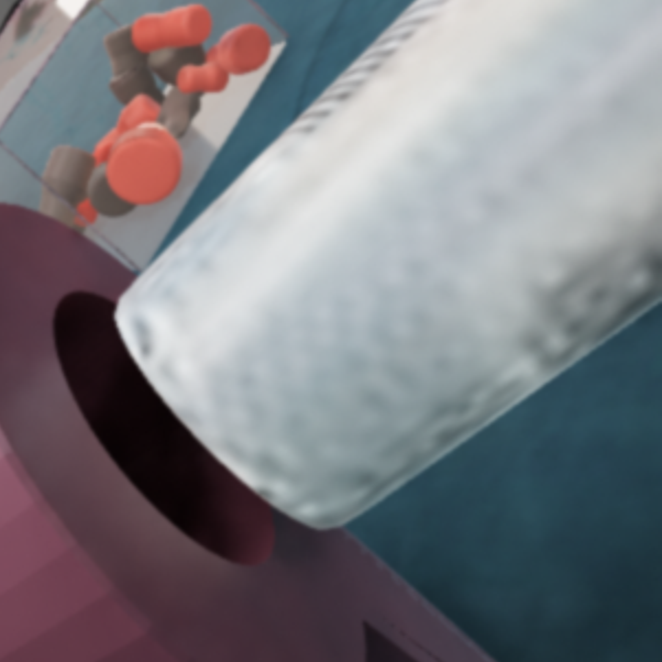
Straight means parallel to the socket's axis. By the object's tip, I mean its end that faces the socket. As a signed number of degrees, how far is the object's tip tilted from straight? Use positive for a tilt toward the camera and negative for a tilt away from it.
+6.6°
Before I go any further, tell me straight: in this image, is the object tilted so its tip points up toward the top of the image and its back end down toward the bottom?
No
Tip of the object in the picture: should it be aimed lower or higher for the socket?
higher
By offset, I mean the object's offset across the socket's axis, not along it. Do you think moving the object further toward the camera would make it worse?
No
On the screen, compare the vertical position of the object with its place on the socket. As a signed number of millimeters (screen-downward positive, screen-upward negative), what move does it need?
-3 mm
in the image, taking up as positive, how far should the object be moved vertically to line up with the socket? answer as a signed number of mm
+3 mm
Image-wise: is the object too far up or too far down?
Too far down
